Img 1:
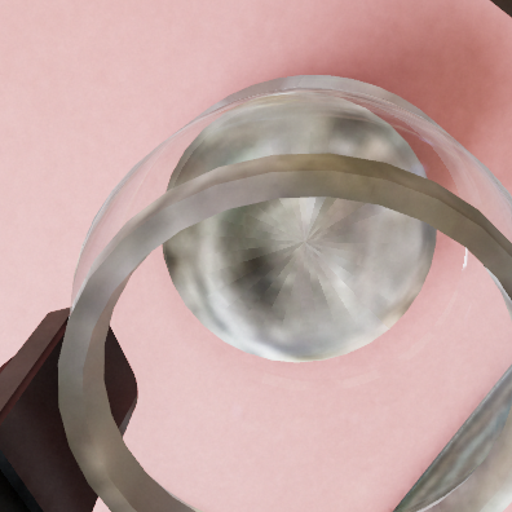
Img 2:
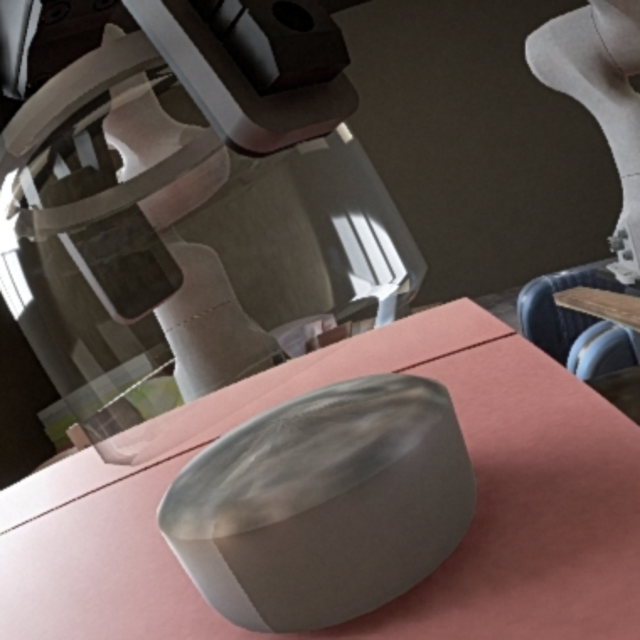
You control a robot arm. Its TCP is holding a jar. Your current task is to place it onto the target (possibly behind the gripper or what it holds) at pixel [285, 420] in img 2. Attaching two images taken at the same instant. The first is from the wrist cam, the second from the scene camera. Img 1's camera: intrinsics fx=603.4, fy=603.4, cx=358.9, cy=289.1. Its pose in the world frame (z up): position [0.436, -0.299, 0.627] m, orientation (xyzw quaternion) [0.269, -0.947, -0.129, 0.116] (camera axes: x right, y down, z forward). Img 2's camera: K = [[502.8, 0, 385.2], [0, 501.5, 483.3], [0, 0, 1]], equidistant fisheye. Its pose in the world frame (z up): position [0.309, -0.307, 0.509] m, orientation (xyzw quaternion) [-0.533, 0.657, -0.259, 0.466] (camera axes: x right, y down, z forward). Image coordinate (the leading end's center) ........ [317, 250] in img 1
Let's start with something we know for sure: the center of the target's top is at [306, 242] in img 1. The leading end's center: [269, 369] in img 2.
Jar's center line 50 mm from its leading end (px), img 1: [315, 364]
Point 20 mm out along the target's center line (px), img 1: [312, 264]
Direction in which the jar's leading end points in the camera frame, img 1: [-0.06, -0.40, 0.91]
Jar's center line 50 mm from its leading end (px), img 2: [153, 171]
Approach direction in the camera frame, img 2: [0.34, 0.84, 0.43]
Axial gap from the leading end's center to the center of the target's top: 11.9 mm
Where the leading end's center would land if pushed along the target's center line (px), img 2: [291, 419]
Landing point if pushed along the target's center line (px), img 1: [313, 238]
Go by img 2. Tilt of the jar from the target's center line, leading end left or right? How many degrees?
Right, 7 degrees
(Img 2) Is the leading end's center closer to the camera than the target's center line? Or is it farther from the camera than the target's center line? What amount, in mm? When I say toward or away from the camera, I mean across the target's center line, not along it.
Closer, 1.5 mm
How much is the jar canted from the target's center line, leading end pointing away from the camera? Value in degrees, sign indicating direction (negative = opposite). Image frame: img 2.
-4
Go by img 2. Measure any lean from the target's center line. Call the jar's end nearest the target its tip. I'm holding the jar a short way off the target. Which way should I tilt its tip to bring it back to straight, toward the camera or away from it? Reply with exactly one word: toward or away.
away
